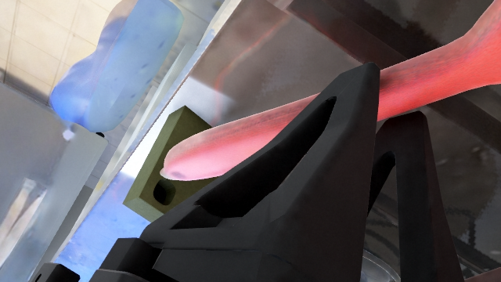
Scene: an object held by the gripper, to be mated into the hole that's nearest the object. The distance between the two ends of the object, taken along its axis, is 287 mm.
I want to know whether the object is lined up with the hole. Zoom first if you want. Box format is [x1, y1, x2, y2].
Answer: [100, 120, 200, 220]
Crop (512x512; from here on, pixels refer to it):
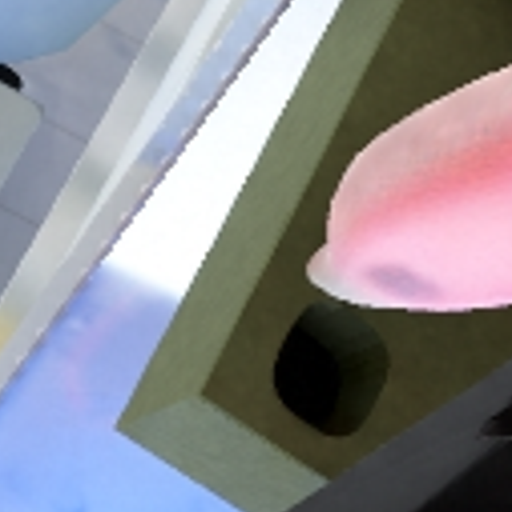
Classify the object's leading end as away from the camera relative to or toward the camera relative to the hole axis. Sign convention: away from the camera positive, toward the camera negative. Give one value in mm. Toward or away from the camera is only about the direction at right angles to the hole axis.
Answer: -2
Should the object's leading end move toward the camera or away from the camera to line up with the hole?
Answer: away
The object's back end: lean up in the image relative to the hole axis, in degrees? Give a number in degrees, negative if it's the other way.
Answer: -2
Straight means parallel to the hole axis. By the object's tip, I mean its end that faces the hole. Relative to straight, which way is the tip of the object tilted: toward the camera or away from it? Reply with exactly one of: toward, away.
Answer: away
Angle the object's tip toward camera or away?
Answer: toward
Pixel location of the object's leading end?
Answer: [326, 270]
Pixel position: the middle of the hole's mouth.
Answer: [332, 368]
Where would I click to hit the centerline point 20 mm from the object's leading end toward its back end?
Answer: [414, 239]
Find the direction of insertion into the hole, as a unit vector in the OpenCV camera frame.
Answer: [-0.65, 0.28, 0.71]
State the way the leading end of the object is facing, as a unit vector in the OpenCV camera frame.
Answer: [-0.58, 0.21, 0.79]
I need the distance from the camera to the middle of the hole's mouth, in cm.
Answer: 29.7 cm
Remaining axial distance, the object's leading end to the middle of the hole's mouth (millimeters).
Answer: 10 mm
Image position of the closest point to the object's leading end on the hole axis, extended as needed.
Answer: [380, 349]
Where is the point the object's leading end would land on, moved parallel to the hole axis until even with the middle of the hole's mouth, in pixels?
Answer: [279, 290]
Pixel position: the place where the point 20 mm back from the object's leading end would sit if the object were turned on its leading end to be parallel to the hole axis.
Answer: [430, 224]
